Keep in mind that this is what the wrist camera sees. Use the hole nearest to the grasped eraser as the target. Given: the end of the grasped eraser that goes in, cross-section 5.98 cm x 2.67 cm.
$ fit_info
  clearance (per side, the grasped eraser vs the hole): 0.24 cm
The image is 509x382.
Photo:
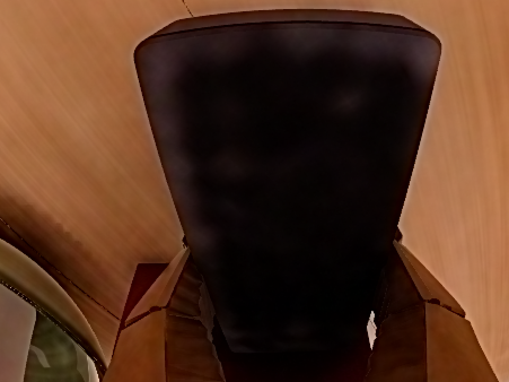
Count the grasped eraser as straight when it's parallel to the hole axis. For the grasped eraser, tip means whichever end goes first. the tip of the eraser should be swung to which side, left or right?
left
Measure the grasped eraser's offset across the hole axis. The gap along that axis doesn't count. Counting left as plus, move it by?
35 mm
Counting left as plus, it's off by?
-35 mm
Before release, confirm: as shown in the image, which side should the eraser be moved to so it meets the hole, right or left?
Left
